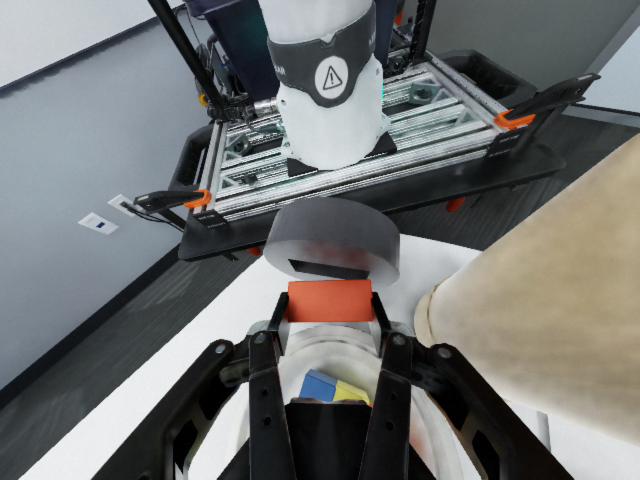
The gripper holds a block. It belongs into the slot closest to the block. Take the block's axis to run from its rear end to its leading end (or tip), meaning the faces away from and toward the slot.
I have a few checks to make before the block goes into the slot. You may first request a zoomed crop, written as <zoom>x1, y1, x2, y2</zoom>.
<zoom>230, 210, 410, 390</zoom>
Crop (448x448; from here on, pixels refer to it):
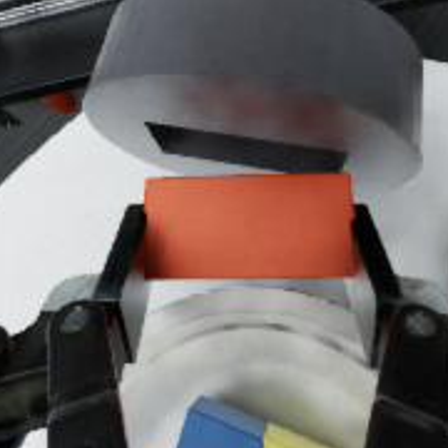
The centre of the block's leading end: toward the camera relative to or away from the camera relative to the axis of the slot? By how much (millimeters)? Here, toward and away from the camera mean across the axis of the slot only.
Hard to tell from this view: somewhere between 11.0 mm toward and 0.0 mm. A closer look or another angle would help.
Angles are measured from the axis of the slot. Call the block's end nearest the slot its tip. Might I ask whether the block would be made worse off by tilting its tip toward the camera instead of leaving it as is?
Yes
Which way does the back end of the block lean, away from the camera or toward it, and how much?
Away from the camera, 8 degrees.
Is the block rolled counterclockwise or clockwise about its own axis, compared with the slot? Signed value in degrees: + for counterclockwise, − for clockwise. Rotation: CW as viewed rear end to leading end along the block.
-1
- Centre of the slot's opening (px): (244, 152)
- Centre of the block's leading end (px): (247, 179)
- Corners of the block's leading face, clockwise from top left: (144, 177), (350, 171), (336, 181), (162, 186)
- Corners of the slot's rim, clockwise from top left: (143, 121), (349, 152), (336, 181), (162, 152)
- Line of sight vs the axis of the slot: 72°
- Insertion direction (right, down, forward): [0.19, -0.87, 0.45]
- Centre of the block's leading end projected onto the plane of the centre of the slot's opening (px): (252, 152)
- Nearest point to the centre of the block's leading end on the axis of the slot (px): (239, 179)
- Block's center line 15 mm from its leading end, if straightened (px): (238, 228)
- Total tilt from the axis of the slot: 15°
